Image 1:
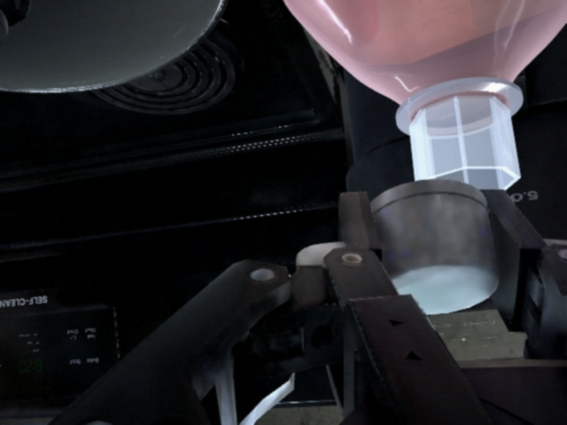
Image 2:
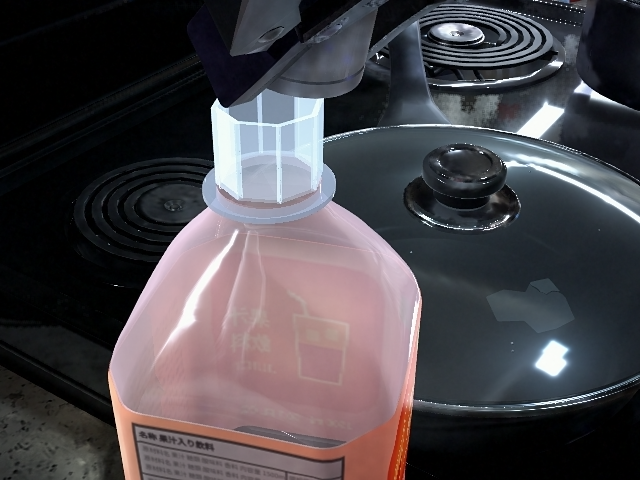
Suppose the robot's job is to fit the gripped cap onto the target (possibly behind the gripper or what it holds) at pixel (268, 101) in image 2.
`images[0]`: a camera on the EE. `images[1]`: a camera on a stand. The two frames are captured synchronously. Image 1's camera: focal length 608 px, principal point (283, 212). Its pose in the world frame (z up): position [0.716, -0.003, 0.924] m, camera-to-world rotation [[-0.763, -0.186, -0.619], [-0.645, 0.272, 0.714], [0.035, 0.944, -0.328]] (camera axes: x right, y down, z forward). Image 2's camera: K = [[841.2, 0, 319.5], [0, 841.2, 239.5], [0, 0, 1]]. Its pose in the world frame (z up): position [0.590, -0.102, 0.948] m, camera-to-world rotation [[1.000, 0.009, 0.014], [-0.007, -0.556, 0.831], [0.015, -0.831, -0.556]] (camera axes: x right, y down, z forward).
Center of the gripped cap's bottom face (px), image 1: (423, 211)
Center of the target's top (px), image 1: (466, 185)
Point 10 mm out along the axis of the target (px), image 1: (471, 221)
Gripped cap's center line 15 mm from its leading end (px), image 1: (431, 261)
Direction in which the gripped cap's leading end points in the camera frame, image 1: [0.00, -0.84, 0.55]
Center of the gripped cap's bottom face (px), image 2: (298, 62)
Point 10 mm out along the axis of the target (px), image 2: (267, 61)
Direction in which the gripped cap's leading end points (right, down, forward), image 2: [-0.20, 0.71, 0.68]
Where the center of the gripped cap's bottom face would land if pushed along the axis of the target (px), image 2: (298, 85)
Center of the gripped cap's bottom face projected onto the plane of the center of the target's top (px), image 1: (421, 190)

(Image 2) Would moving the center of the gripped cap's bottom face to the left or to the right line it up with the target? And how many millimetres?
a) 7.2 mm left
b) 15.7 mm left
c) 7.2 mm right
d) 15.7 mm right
a

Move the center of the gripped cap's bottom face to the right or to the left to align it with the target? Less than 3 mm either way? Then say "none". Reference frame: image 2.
Left

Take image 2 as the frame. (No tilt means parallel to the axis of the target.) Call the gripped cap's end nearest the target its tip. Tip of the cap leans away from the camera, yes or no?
Yes

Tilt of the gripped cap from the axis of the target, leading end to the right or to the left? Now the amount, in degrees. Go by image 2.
10° left

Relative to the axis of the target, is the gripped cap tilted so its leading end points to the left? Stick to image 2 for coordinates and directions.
Yes

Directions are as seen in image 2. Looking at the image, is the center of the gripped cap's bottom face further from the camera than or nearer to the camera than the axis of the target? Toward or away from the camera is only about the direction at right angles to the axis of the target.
Further

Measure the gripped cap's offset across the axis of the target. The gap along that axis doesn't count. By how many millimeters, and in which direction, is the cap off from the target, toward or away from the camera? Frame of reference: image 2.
9.3 mm away from the camera
